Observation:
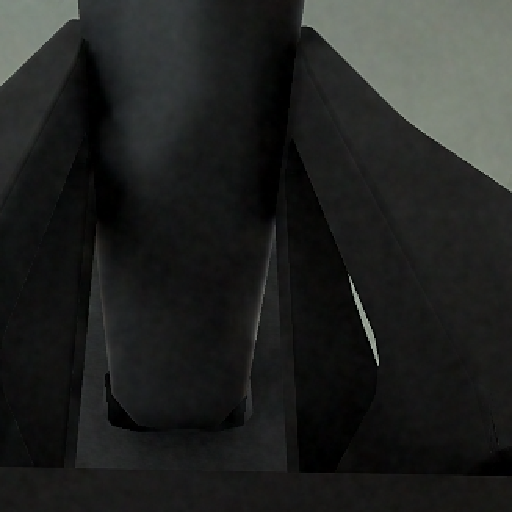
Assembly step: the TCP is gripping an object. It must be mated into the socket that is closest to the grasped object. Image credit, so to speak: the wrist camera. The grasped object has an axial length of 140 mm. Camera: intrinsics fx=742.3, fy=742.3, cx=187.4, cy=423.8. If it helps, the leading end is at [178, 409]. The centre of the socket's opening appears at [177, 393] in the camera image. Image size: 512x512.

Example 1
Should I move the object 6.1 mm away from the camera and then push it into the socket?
No. Tilt the object's tail end 3 deg toward the camera, pivoting on its leading end. Then make that move, and slide it straight in.
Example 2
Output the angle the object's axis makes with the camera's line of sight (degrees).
44 deg
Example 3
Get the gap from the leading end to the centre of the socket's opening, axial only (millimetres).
2.2 mm
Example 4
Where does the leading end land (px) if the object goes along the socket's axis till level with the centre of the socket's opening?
[177, 417]
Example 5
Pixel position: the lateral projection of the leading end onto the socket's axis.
[177, 386]
